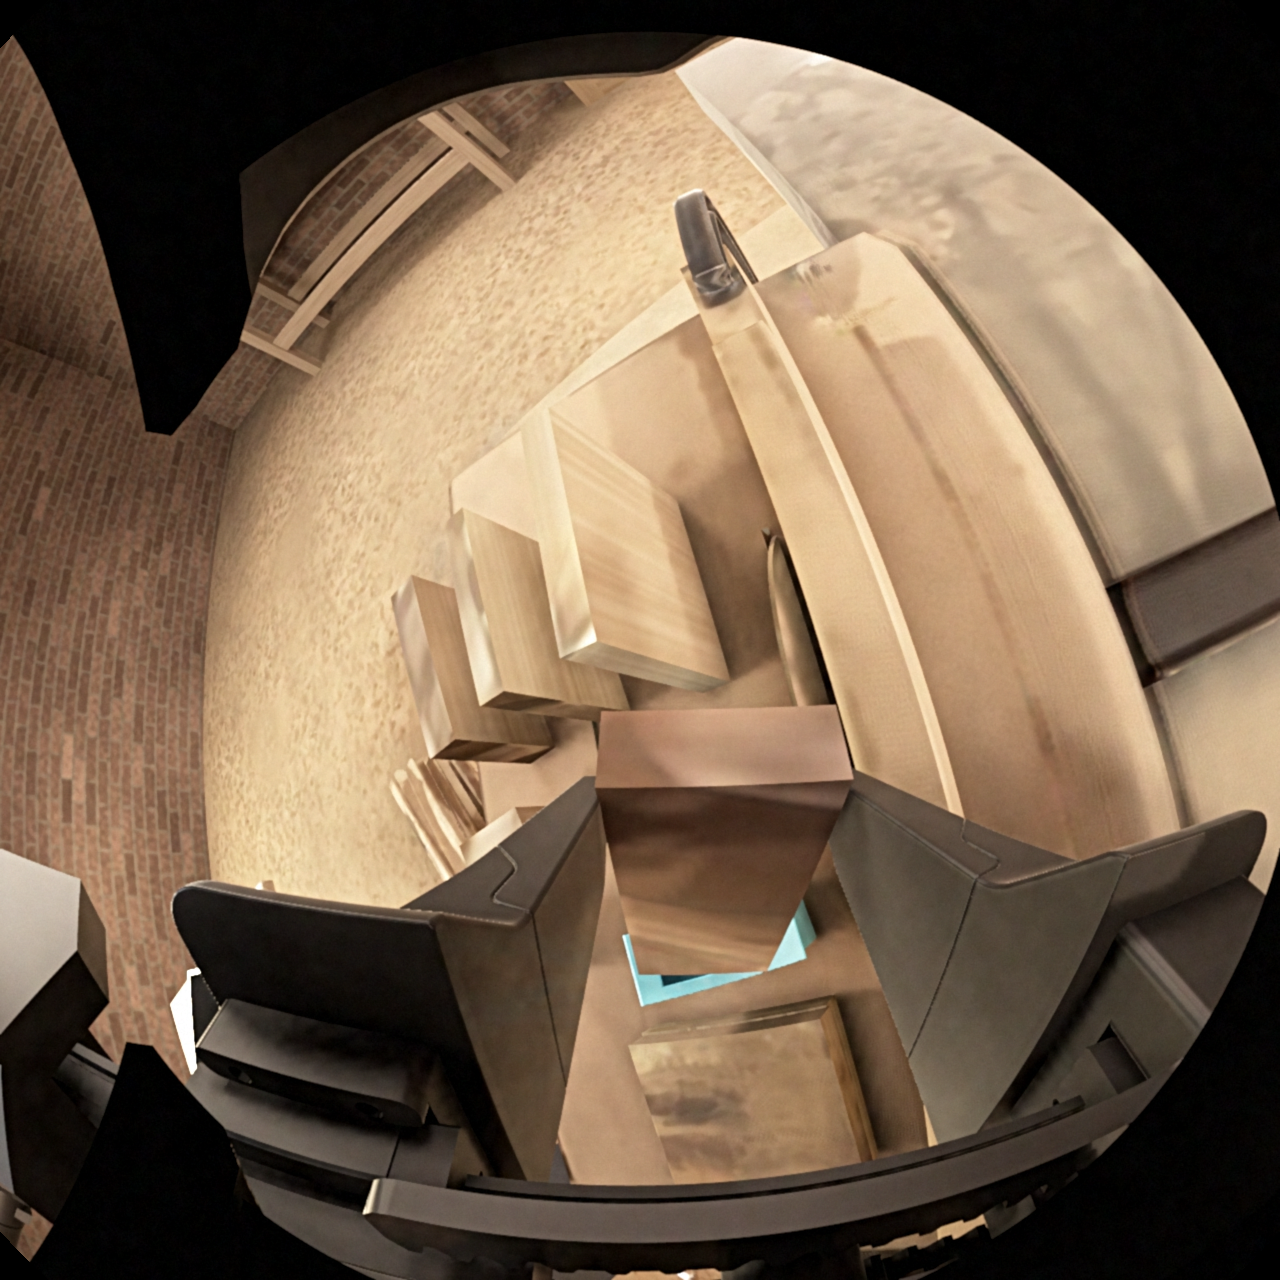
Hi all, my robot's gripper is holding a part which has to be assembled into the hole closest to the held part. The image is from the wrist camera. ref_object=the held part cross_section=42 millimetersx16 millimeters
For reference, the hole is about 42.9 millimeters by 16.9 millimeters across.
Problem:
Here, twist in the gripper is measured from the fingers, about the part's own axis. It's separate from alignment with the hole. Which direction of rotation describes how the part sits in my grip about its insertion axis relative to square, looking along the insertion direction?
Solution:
Clockwise
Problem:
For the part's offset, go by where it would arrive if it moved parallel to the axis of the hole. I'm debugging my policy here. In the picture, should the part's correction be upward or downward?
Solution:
Downward
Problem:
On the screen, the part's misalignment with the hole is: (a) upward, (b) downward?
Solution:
(a) upward
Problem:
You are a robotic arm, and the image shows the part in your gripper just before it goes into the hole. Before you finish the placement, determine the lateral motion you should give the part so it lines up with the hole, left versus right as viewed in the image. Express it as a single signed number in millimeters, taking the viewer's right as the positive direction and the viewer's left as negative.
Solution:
+3 mm
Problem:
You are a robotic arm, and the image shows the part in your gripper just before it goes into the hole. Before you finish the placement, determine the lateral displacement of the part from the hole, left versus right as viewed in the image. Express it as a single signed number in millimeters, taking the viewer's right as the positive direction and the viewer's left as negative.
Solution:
-3 mm
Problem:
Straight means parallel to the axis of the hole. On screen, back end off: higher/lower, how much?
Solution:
Higher, 17°
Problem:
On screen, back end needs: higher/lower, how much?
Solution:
Lower, 17°
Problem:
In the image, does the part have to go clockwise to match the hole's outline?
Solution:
No.
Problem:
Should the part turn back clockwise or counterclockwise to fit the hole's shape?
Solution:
counterclockwise
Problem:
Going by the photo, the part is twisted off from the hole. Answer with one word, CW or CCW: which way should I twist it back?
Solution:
CCW
